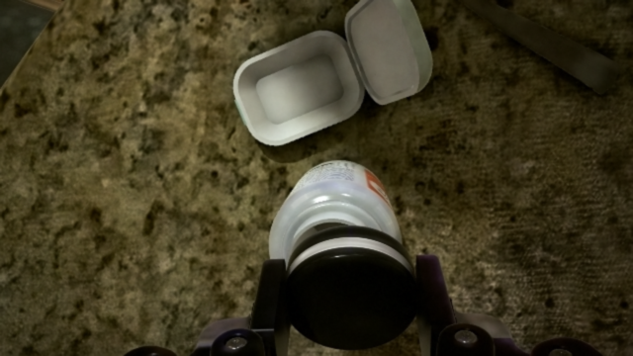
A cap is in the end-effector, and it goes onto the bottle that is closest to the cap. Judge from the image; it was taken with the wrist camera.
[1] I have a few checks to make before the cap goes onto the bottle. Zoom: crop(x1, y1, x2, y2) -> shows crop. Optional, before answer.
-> crop(210, 96, 470, 356)
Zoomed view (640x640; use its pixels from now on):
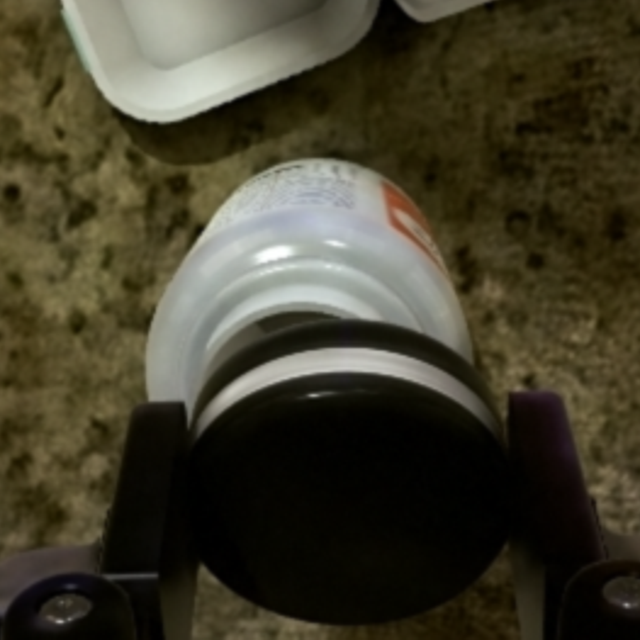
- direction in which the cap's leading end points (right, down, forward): [0.04, -0.56, 0.83]
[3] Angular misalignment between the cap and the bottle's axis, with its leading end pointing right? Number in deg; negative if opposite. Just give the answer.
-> -2
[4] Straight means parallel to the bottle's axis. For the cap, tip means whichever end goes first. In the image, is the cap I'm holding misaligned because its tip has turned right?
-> No
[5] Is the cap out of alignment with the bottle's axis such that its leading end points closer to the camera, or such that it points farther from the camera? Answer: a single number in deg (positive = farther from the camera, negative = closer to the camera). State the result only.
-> -26
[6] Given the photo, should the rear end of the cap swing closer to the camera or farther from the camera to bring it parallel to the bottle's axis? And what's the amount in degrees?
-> closer, 26 degrees
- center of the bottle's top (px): (302, 416)
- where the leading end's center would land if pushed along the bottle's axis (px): (345, 415)
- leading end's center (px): (345, 438)
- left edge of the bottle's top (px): (185, 408)
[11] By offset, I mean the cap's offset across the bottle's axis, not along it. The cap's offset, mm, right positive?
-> 5.9 mm
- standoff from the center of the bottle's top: 10.3 mm
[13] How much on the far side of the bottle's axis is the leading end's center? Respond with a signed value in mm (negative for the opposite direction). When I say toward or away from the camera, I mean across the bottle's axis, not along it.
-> -0.6
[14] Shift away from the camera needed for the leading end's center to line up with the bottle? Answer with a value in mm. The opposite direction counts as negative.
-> +0.6
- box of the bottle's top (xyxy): [188, 303, 417, 527]
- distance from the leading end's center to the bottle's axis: 5.9 mm
